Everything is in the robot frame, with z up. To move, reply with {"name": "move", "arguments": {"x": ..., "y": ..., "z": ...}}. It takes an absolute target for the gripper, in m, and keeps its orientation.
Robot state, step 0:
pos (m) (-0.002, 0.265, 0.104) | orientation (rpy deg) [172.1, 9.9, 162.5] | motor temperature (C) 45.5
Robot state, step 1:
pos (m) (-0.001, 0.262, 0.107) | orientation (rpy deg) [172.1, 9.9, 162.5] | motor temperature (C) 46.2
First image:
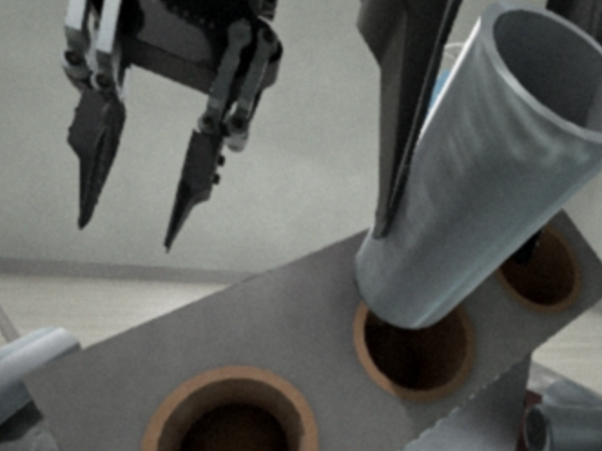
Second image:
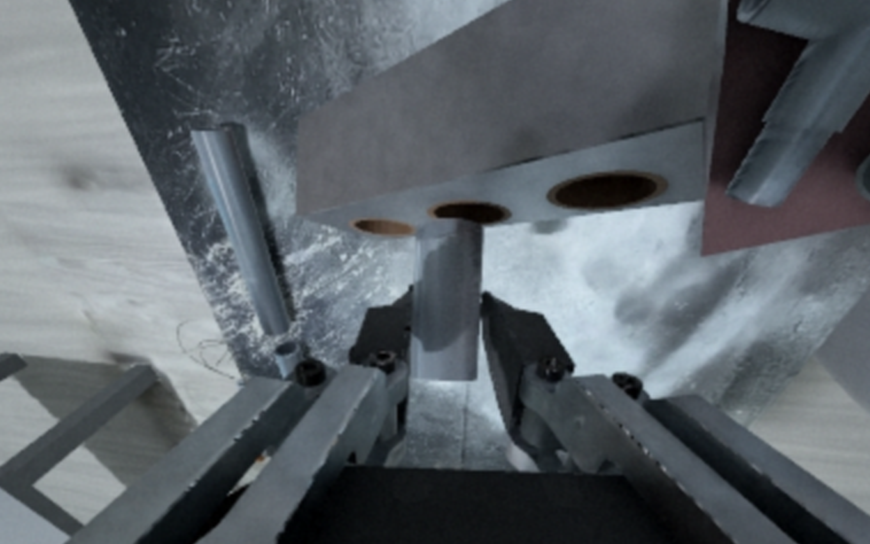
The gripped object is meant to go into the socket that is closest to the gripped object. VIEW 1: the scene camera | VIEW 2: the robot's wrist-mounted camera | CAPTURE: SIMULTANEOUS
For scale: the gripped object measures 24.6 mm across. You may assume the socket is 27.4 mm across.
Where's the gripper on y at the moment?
0.262

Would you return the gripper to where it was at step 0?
{"name": "move", "arguments": {"x": -0.002, "y": 0.265, "z": 0.104}}

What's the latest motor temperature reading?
46.2 C
